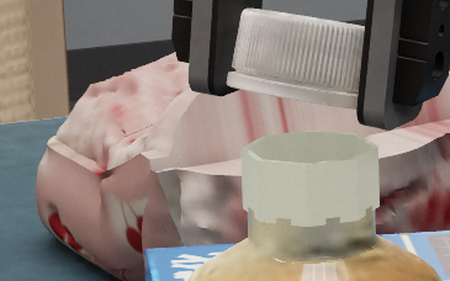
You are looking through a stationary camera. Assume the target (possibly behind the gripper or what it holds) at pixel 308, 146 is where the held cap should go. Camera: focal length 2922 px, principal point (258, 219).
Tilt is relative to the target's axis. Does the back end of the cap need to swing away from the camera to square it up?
No
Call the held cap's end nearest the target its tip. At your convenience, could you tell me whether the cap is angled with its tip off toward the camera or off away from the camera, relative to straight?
Toward
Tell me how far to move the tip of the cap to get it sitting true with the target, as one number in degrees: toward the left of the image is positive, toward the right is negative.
-12°
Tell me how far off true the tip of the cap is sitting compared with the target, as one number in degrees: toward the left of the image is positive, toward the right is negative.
12°
